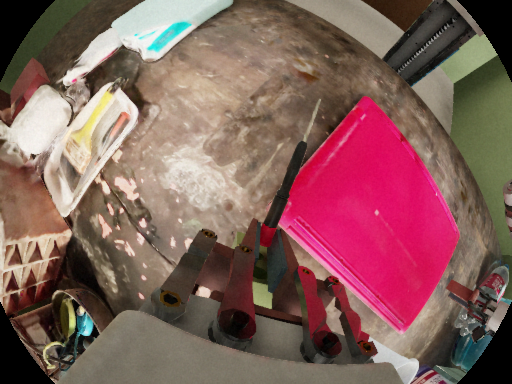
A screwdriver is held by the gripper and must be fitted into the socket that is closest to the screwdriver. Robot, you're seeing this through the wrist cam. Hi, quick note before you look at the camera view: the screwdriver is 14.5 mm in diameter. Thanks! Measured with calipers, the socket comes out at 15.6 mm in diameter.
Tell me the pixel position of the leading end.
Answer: (262, 242)

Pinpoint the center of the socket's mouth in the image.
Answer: (255, 254)

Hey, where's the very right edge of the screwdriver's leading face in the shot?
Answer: (270, 246)

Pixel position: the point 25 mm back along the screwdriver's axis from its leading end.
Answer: (274, 214)

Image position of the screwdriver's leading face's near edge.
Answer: (261, 245)

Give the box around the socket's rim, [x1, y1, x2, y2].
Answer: [245, 249, 264, 260]

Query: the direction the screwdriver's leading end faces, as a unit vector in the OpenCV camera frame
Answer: [-0.37, 0.92, 0.12]

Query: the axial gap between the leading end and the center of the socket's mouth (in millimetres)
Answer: 10.8

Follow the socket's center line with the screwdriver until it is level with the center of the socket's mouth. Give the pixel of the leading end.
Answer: (257, 254)

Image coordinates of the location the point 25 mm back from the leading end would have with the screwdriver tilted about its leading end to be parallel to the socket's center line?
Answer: (273, 214)

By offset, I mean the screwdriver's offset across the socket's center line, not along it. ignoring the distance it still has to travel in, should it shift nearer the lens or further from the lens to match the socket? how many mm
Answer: nearer the lens, 3.0 mm

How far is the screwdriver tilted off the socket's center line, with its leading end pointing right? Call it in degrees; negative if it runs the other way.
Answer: -1

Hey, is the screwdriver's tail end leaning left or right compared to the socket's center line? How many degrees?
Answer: 1 degree right
